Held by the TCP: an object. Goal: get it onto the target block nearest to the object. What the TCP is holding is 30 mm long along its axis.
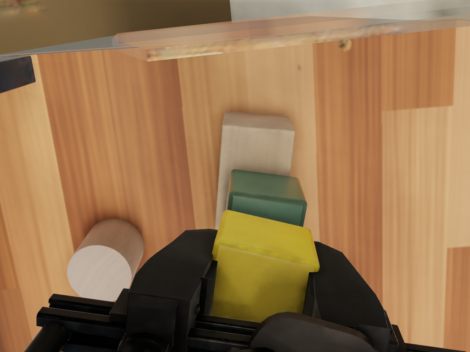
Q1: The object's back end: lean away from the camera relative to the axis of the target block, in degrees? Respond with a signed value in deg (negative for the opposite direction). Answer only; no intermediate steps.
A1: -4.8
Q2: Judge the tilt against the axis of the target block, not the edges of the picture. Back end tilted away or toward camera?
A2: toward
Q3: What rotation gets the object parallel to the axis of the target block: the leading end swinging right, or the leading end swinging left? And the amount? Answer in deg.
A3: left, 2.3°
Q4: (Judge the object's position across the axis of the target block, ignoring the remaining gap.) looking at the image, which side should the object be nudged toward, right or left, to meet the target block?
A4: right
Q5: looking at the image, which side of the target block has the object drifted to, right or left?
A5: left
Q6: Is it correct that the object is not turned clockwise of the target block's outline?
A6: No
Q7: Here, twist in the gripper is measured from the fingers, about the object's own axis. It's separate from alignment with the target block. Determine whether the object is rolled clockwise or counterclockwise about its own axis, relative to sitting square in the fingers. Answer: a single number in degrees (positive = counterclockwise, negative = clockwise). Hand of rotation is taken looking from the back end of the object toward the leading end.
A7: -5.6
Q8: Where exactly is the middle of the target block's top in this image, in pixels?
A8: (263, 234)
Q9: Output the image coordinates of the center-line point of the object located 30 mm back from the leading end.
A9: (256, 298)
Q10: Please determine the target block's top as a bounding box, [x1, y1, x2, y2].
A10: [219, 192, 308, 274]
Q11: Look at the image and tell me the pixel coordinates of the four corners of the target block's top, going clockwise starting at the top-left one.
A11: (229, 192), (308, 202), (295, 274), (219, 264)
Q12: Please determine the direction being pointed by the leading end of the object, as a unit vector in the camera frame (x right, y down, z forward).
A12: [0.06, -0.22, 0.97]
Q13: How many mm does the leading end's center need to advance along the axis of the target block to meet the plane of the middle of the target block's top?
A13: 20 mm
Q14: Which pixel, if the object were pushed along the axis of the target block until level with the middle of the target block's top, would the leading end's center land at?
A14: (257, 233)
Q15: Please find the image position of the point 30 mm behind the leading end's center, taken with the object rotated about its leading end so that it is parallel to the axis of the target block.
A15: (261, 307)
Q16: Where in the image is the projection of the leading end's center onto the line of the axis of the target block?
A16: (265, 258)
